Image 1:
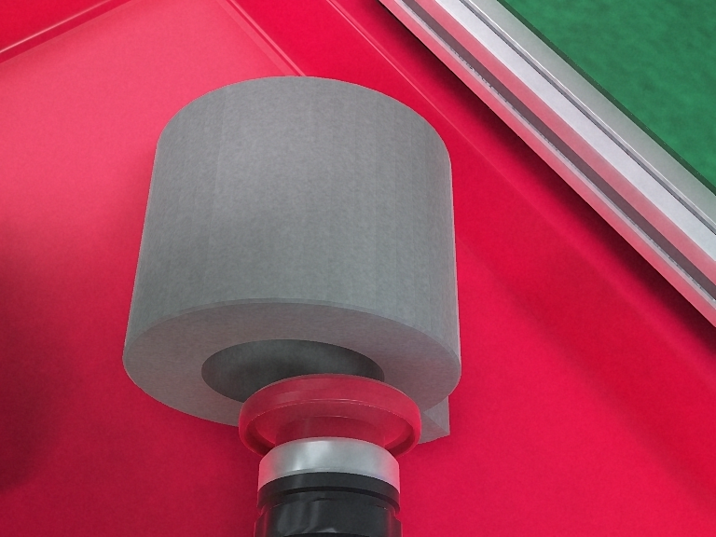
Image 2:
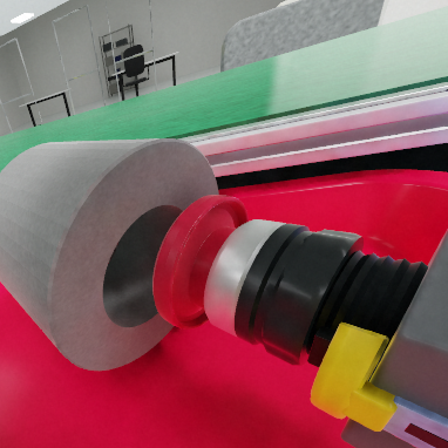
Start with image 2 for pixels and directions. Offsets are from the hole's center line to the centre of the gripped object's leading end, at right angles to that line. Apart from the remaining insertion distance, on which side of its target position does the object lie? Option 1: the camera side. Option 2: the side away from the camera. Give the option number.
2
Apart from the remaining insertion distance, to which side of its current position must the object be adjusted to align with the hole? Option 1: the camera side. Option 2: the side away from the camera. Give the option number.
1
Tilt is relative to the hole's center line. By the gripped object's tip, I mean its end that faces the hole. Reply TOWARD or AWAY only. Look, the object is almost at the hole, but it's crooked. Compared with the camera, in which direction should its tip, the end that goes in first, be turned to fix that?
TOWARD
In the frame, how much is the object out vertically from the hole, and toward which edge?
7 mm, toward the top edge
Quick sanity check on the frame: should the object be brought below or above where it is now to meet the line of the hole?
Below
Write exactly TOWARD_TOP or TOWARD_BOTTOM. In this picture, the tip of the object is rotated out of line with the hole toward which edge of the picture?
TOWARD_BOTTOM
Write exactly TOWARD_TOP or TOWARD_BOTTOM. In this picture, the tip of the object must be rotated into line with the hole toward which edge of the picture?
TOWARD_TOP
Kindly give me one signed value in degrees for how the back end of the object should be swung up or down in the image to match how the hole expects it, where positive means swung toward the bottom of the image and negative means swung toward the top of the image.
+3°
